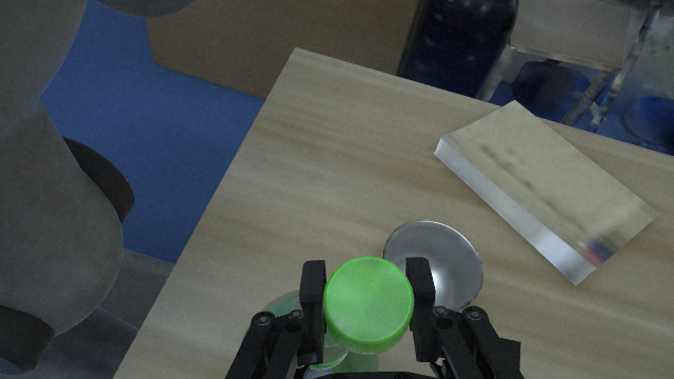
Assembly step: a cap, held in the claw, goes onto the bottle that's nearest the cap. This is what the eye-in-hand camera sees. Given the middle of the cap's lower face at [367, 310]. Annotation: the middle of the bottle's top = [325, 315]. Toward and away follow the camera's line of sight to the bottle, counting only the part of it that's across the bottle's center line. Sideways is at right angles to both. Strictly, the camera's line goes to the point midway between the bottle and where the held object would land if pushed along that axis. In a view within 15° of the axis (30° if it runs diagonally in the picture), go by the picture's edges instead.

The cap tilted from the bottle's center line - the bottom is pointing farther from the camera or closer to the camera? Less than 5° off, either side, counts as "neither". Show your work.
Bottom at [367, 310]
10 mm back along its center line: [367, 303]
If it were straight, that would be at [372, 299]
The difference has a component of 5.8 px closer to the camera
At about 2.72 px/mm, that's 5.8 / 2.72 = 2.1 mm
Its upper end leans asin(2.1 / 10) = 12° that way, so its bottom points farther from the camera
=> farther
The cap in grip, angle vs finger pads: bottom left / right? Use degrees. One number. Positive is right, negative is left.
0
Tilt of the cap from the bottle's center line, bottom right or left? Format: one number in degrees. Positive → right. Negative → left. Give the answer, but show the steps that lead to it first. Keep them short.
Bottom at [367, 310]
10 mm back along its center line: [367, 303]
If it were straight, that would be at [372, 299]
The difference has a component of 3.8 px left
At about 3.01 px/mm, that's 3.8 / 3.01 = 1.3 mm
Its upper end leans asin(1.3 / 10) = 7° that way, so its bottom points right
=> 7
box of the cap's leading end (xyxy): [325, 269, 410, 355]
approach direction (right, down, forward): [-0.14, 0.59, 0.80]
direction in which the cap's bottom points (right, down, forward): [0.06, 0.47, 0.88]
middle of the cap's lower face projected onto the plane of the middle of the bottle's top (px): [363, 317]
